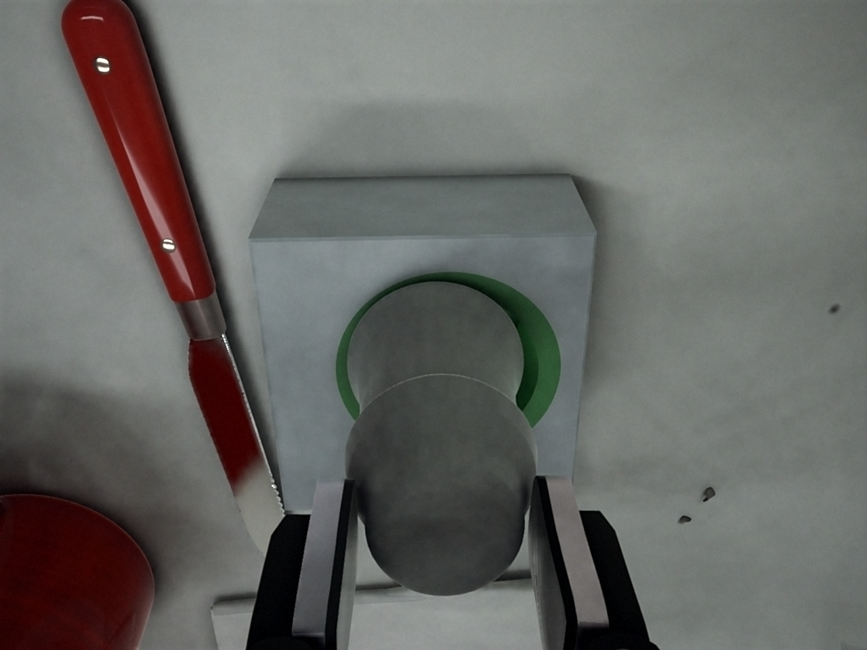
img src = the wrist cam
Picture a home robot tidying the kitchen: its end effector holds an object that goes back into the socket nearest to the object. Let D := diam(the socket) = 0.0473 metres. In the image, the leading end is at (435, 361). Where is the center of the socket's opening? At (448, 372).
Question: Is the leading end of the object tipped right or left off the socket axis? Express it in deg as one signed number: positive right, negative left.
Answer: -0.8
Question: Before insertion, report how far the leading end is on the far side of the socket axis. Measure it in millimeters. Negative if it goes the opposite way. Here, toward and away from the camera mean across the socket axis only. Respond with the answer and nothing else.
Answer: -6.7
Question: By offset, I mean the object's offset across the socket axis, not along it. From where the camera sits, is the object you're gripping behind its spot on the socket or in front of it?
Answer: In front
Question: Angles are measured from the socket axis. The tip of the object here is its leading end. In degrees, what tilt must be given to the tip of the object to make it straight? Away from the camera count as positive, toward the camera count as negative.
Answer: -6.0°
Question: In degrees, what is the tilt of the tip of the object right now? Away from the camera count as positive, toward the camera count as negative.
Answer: +6.0°
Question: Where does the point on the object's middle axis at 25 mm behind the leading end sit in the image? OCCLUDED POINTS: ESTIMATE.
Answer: (438, 411)
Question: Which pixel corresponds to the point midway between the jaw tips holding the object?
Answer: (442, 505)
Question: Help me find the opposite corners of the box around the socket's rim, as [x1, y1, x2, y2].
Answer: [358, 292, 538, 444]
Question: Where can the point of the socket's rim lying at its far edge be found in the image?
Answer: (451, 444)
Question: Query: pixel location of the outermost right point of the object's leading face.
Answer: (522, 357)
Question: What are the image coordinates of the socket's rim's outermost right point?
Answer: (538, 368)
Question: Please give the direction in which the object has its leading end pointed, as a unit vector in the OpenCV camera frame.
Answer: [-0.02, -0.40, 0.91]
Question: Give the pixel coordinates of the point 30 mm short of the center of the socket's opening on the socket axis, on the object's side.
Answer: (452, 444)
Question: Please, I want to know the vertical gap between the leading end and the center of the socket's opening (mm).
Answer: 4.8
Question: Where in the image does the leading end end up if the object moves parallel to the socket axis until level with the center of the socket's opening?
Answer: (435, 351)
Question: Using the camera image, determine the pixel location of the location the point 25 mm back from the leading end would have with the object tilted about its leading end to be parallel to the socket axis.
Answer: (437, 421)
